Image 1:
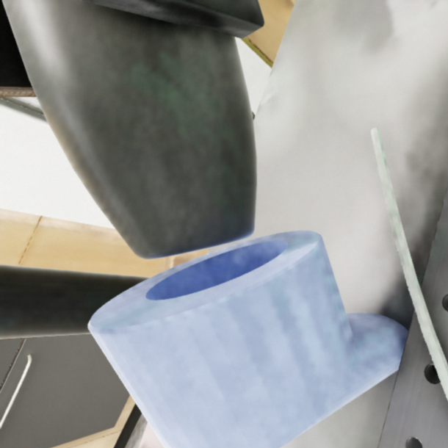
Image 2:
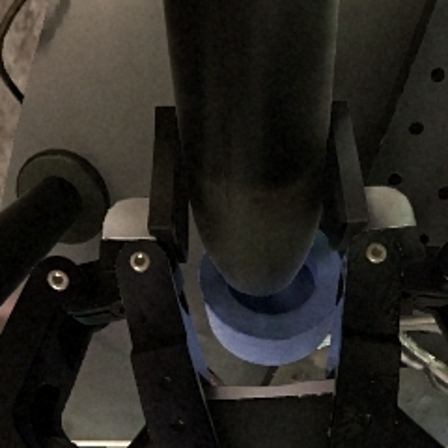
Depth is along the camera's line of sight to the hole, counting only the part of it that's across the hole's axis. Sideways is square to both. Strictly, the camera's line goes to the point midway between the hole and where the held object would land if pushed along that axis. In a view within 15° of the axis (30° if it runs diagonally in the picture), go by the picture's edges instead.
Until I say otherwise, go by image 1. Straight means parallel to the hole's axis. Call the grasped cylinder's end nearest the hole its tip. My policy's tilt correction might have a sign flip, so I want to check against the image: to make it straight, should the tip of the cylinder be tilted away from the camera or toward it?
The tip should be tilted away from the camera.

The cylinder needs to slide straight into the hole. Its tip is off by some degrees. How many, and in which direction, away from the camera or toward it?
6 degrees, toward the camera.

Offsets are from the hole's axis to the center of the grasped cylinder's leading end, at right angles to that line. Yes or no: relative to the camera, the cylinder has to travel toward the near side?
Yes

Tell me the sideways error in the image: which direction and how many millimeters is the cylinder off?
Left, 2.7 mm

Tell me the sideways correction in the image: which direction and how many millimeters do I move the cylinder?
Right, 2.7 mm

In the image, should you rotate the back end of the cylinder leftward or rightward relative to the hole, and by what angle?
Leftward, 7°
